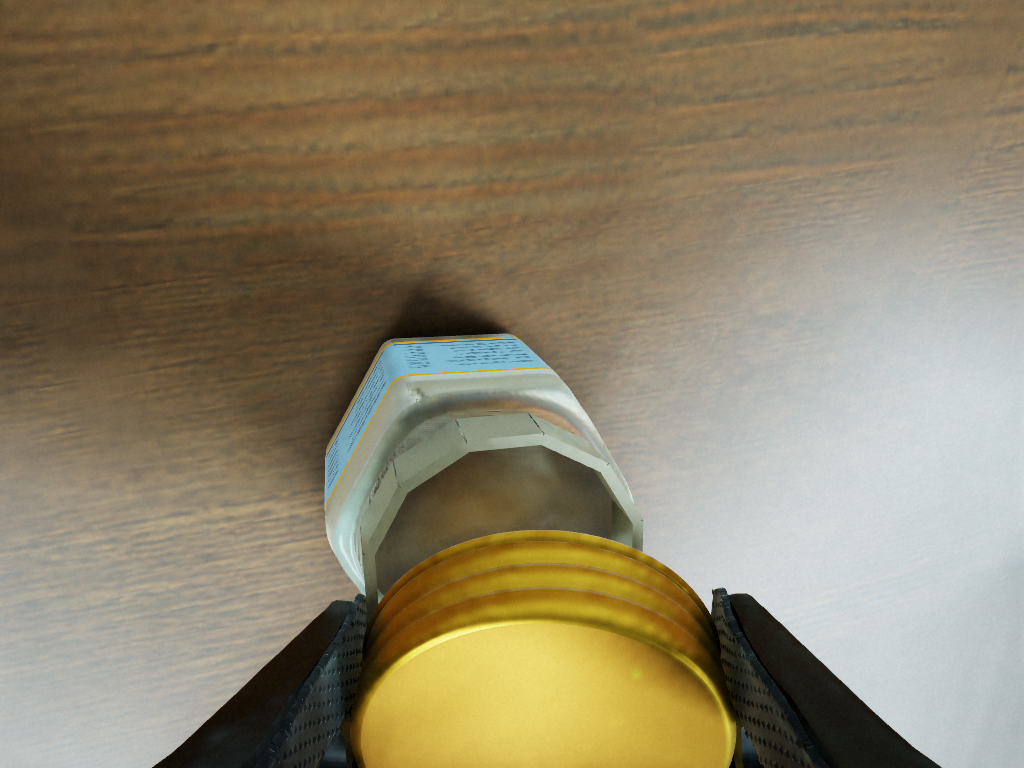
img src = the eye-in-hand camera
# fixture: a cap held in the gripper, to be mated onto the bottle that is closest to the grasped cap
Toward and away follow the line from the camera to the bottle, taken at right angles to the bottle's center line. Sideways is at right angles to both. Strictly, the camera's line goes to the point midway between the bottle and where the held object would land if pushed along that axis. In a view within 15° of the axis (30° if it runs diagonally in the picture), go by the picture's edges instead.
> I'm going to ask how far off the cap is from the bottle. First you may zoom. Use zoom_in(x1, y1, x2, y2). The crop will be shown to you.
zoom_in(150, 148, 770, 768)
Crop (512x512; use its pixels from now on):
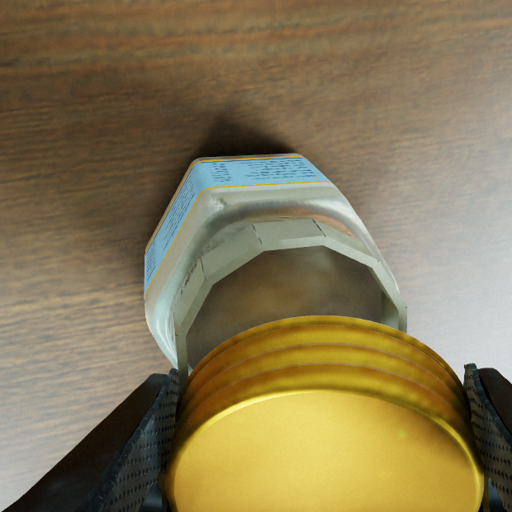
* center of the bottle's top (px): [296, 349]
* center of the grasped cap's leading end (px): [322, 427]
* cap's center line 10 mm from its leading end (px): [323, 490]
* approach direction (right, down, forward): [-0.22, -0.26, 0.94]
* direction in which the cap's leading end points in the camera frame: [0.02, -0.49, 0.87]
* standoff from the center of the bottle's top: 7.3 mm
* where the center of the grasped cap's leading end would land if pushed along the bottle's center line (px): [310, 398]

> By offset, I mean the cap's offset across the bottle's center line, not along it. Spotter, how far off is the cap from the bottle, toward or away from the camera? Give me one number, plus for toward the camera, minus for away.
-8.8 mm

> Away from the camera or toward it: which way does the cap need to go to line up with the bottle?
toward

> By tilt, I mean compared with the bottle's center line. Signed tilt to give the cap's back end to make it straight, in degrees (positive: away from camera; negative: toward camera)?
-8.4°

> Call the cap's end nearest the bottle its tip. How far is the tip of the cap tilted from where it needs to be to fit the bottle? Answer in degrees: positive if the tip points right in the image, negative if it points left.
+17.4°
